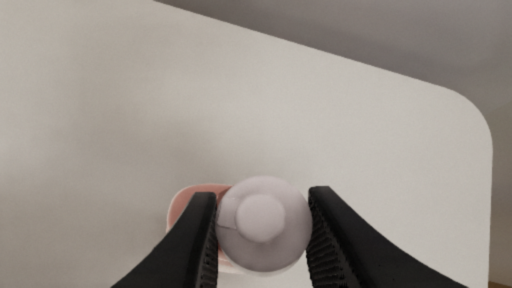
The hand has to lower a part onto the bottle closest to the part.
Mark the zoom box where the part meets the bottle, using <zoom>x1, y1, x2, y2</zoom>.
<zoom>140, 98, 330, 288</zoom>
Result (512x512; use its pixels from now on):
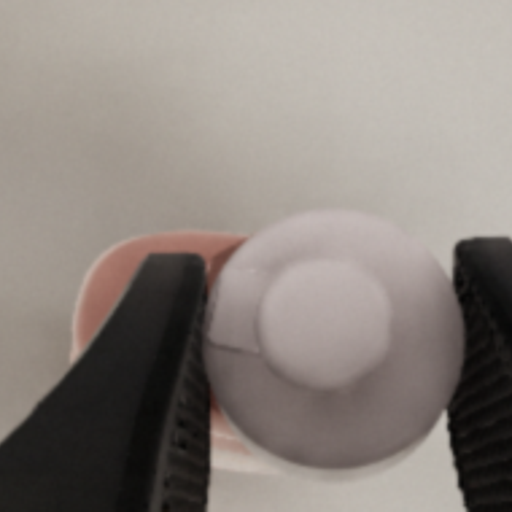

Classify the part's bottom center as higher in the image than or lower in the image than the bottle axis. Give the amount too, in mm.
6.3 mm lower

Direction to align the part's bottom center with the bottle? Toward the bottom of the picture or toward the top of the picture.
Up

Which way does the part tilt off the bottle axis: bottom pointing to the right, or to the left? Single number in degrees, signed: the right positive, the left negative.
9.7

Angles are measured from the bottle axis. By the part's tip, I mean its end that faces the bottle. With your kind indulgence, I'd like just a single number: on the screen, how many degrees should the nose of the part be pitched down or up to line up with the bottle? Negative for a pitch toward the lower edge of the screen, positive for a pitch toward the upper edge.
+4.9°
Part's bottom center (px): (331,361)
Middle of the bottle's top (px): (285,310)
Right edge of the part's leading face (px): (450,359)
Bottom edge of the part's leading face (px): (332,485)
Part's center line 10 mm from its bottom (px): (332,340)

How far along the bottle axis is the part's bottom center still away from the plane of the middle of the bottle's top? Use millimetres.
Hard to tell when looking along the axis: roughly 0 to 14 mm. A look from the side would settle it.
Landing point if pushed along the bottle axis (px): (321,367)
